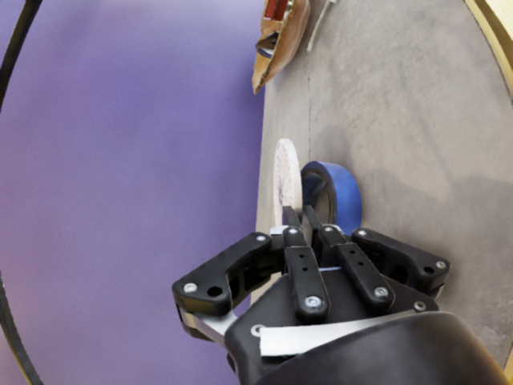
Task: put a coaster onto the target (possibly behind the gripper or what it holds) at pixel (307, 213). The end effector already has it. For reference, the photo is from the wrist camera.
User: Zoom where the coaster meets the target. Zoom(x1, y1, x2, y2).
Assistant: zoom(180, 30, 450, 300)
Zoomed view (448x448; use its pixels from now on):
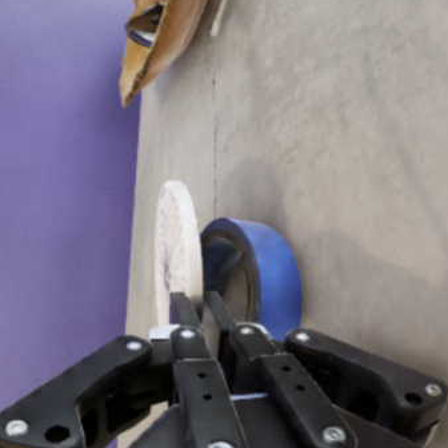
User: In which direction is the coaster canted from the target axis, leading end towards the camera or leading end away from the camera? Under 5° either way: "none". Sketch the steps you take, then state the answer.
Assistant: Leading end at x=181, y=276
10 mm back along its center line: x=162, y=277
If it were straight, that would be at x=163, y=275
The difference has a component of 1.3 px away from the camera
At about 0.64 px/mm, that's 1.3 / 0.64 = 2.0 mm
Its tail end leans asin(2.0 / 10) = 12° that way, so its leading end points towards the camera
Final answer: Towards
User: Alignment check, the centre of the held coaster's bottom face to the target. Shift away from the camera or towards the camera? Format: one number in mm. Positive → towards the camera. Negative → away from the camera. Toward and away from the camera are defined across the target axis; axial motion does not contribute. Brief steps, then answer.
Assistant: Leading end at x=181, y=276, target at x=211, y=303
Gap along the axis ≈ 17.8 mm
Pushed straight on, it lands at x=210, y=279
Its miss has a component of 3.5 px away from the camera
Scale that way ≈ 0.82 px/mm
Offset = 3.5 / 0.82 = 4.3 mm
Final answer: 4.3
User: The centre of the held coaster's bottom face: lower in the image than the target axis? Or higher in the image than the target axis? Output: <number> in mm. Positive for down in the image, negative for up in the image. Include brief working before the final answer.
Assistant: Leading end at x=181, y=276, target at x=211, y=303
Gap along the axis ≈ 17.8 mm
Pushed straight on, it lands at x=210, y=279
Its miss has a component of 23.7 px up in the image
Scale that way ≈ 1.81 px/mm
Offset = 23.7 / 1.81 = 13.1 mm
Final answer: -13.1
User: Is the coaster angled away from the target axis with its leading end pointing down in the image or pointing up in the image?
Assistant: Up
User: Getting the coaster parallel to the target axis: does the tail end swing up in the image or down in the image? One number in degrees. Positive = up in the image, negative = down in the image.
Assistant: 8
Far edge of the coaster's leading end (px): x=166, y=275
